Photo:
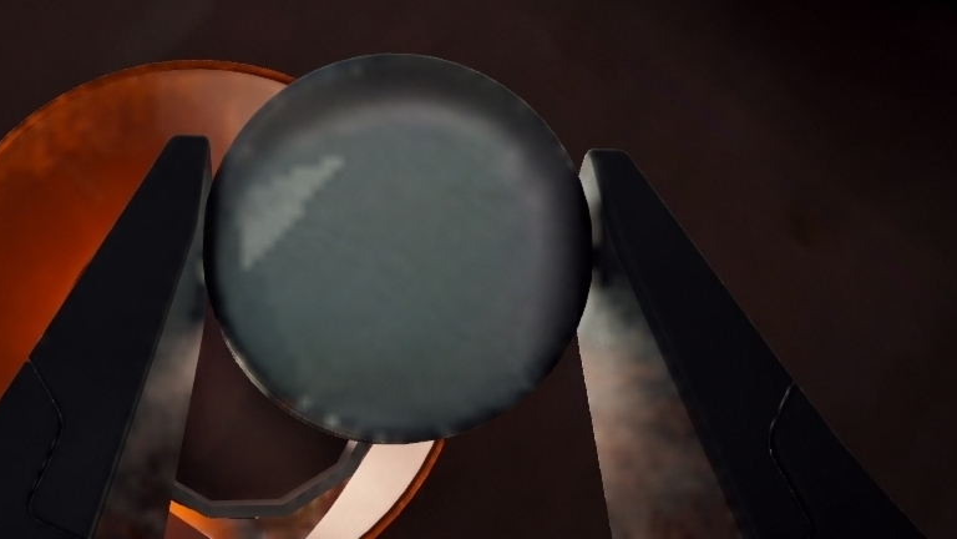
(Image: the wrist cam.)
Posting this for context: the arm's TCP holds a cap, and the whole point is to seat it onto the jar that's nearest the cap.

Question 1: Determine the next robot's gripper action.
Tilt the cap's rear end 4° to the right, pivoting on its leading end. Move the cap 16 mm to the left and 12 mm toward the bottom of the picture. Then push it straight on.
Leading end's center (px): [389, 257]
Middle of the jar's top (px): [246, 369]
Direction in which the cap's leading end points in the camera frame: [-0.04, 0.20, 0.98]
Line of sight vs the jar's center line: 3°
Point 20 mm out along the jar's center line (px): [253, 364]
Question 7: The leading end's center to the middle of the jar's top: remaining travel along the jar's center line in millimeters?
Unclear from nearly end-on: roughly 6 to 22 mm. A look from the side would help.
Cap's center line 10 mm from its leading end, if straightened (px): [403, 246]
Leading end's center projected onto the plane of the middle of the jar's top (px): [374, 269]
